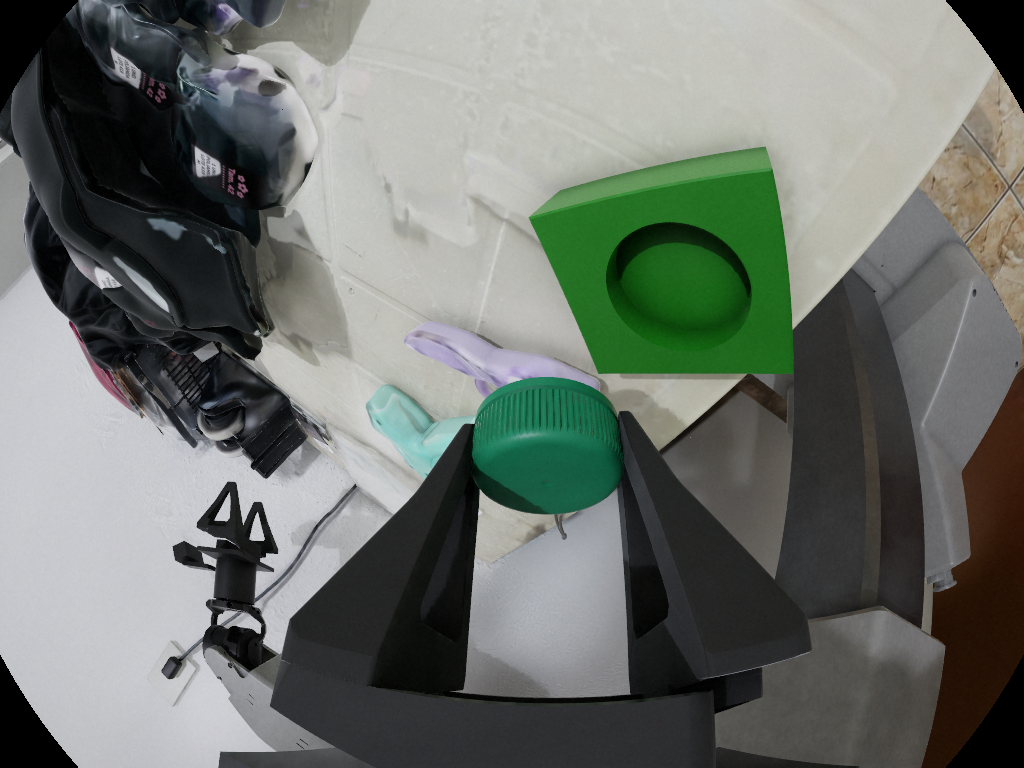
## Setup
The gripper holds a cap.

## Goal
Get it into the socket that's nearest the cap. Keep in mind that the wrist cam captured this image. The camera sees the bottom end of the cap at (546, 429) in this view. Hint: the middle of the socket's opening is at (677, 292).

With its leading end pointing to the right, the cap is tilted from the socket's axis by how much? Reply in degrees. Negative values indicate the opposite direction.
-23
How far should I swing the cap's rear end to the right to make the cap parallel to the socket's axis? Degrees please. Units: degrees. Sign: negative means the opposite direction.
-23
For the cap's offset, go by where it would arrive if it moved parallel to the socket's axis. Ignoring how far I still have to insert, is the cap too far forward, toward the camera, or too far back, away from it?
It's too far back.
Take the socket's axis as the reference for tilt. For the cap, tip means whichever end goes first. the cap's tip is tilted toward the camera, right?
no
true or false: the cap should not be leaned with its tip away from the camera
true
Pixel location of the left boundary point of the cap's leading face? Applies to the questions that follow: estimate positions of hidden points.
(475, 417)
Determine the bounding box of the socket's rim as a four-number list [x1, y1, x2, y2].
[606, 222, 751, 351]
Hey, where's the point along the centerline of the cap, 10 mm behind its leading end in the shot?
(546, 456)
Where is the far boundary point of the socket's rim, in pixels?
(651, 342)
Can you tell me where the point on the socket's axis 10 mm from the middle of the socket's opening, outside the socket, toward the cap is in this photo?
(671, 311)
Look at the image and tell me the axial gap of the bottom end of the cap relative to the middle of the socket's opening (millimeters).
41.4
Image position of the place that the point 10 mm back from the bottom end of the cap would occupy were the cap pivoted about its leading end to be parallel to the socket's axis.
(531, 455)
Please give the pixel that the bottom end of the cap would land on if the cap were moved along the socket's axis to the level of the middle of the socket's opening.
(594, 342)
